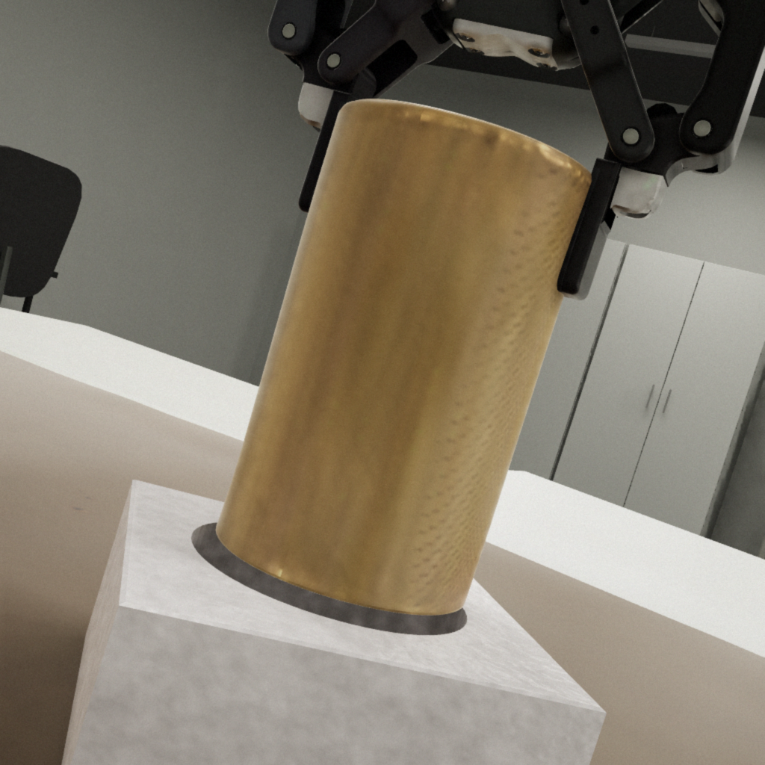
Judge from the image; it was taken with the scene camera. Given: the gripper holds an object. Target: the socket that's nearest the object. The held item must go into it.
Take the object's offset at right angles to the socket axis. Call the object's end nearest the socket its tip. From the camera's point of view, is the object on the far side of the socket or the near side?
The far side
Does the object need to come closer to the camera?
Yes.
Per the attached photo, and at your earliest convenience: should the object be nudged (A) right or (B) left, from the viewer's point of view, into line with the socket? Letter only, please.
B
